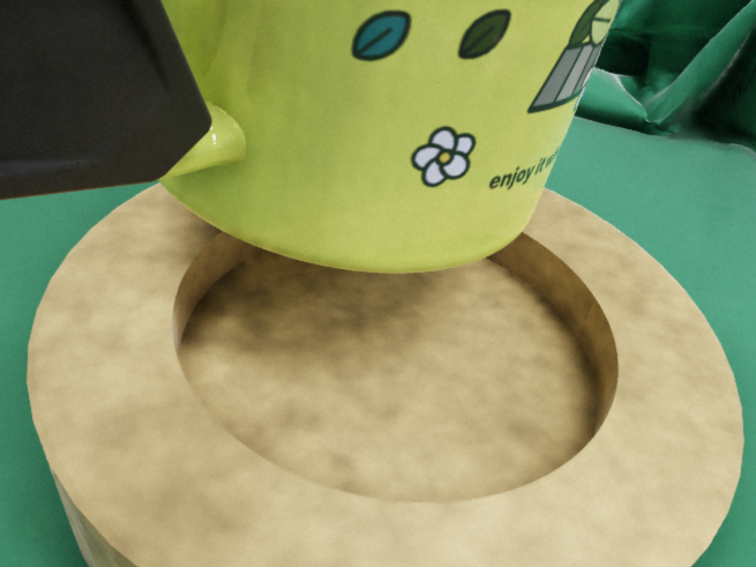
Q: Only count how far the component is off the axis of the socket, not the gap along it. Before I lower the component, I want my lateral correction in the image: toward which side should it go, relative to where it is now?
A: The right.
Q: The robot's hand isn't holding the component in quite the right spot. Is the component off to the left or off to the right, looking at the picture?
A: It's off to the left.
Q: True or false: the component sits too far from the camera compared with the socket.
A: True
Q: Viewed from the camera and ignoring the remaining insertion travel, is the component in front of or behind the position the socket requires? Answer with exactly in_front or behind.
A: behind
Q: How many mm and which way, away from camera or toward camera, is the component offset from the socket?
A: 27.6 mm away from the camera.
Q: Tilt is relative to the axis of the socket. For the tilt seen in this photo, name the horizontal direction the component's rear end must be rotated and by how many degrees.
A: Left, 5°
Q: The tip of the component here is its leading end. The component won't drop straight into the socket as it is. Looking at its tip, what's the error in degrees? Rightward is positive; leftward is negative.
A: -5°
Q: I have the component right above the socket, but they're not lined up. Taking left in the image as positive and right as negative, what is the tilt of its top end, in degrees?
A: -5°
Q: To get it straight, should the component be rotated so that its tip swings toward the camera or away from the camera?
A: Away from the camera
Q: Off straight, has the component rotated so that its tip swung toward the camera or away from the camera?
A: Toward the camera
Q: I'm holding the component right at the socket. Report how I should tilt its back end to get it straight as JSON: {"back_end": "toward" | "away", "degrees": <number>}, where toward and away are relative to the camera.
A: {"back_end": "toward", "degrees": 2}
